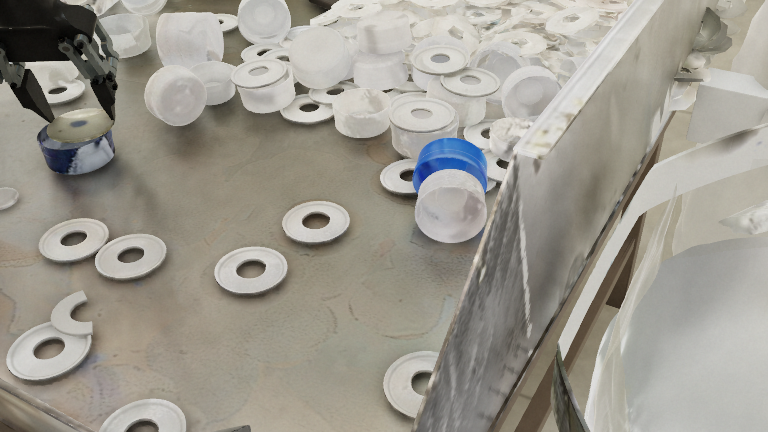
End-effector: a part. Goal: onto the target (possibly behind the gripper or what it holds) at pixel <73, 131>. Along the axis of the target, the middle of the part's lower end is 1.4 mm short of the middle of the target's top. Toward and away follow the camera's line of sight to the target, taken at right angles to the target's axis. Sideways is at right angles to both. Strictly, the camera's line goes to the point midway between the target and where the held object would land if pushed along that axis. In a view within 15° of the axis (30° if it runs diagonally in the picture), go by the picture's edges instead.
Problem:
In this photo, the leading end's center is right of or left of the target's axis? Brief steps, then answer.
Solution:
Leading end at (81, 126), target at (73, 131)
Gap along the axis ≈ 1.4 mm
Pushed straight on, it lands at (81, 128)
Its miss has a component of 8.7 px right
Scale that way ≈ 1.2 px/mm
Offset = 8.7 / 1.2 = 7.2 mm
=> Right
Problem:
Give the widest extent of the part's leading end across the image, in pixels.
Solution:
69
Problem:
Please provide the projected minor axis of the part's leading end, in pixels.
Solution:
30
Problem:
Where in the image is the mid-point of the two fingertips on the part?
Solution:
(84, 121)
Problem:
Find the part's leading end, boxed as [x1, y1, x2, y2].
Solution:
[47, 110, 114, 143]
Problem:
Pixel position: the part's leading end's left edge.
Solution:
(47, 134)
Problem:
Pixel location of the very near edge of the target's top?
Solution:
(78, 148)
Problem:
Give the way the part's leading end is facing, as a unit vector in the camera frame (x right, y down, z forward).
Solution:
[0.03, 0.80, 0.59]
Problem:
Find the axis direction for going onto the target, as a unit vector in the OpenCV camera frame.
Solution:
[0.02, 0.80, 0.60]
